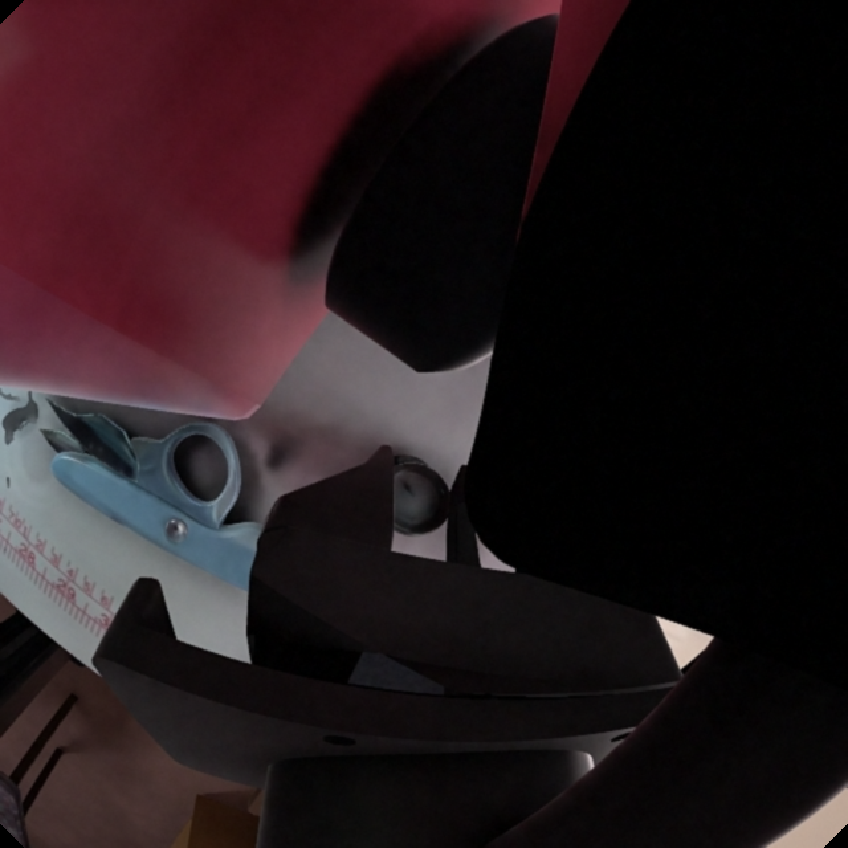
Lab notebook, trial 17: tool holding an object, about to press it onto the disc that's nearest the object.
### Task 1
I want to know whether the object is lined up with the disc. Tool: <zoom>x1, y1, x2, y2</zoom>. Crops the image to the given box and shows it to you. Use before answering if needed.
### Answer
<zoom>300, 430, 440, 570</zoom>
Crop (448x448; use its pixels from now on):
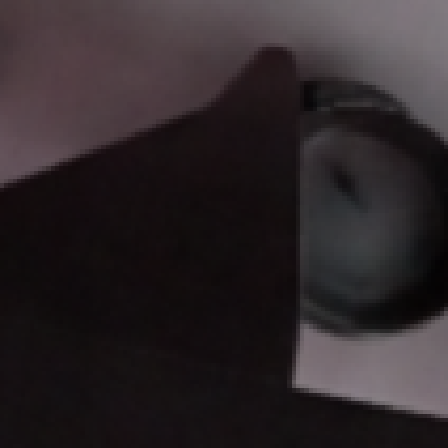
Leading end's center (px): [362, 223]
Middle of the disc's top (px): [332, 201]
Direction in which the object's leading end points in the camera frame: [-0.26, 0.48, 0.84]
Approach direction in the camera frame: [-0.28, 0.01, 0.96]
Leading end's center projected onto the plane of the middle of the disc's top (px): [330, 202]

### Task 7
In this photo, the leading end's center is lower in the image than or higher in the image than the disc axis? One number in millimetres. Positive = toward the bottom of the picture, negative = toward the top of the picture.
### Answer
0.0

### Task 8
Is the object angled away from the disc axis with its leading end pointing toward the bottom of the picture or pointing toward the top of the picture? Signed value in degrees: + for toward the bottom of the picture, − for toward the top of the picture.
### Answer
28

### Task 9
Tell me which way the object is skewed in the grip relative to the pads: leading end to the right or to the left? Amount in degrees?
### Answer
Can't tell exactly from this view: somewhere between 17° left and 20° right. A closer look or another angle would help.
